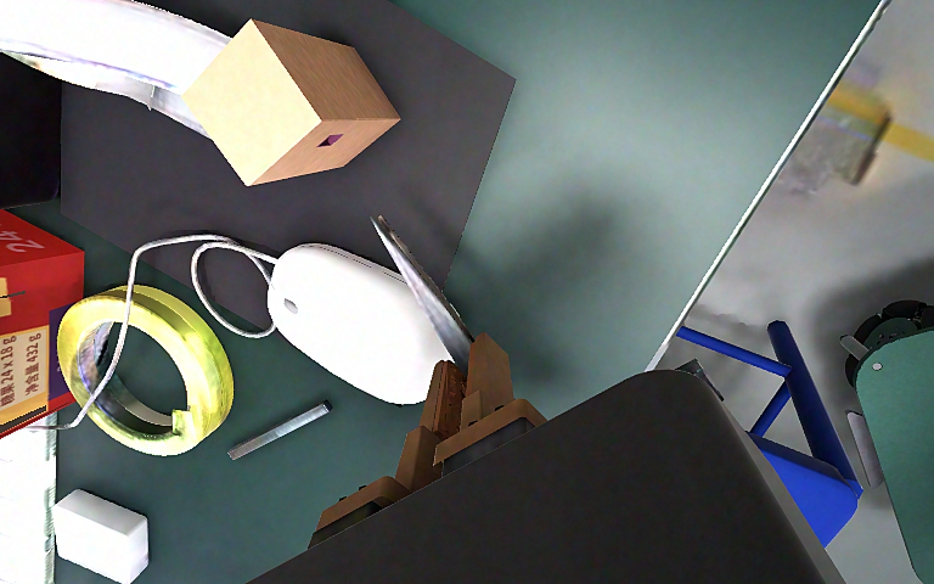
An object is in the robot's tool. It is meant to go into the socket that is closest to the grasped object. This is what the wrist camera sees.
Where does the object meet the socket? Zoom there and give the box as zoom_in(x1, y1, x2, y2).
zoom_in(250, 60, 460, 270)
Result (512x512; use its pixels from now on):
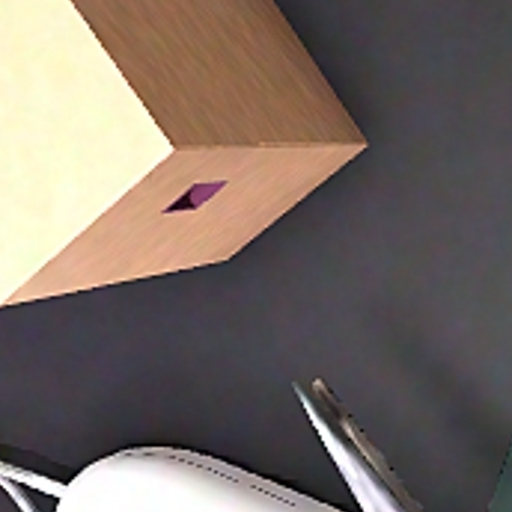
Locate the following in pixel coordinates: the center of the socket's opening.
x=195, y=197
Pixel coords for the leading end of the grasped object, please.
x=307, y=380
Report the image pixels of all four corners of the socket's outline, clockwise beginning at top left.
x=165, y=211, x=194, y=185, x=225, y=183, x=196, y=207
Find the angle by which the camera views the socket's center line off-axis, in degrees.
76
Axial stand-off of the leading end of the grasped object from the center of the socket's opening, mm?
32.3 mm
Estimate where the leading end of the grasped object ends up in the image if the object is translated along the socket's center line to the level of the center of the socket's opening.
x=181, y=200
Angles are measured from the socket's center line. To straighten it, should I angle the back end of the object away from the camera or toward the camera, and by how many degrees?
Away from the camera, 12 degrees
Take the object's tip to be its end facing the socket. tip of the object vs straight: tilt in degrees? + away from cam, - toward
+12°
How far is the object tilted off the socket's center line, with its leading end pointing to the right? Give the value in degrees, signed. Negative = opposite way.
+1
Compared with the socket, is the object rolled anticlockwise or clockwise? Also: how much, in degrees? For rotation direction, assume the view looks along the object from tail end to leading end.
Unclear from this view: probably between 25° clockwise and 6° anticlockwise. I'd look again from closer, or from another side.
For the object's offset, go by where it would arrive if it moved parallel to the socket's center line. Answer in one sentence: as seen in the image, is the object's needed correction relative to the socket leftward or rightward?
Its needed correction is rightward.
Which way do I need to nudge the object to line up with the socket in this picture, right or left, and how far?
Right, 2.1 mm
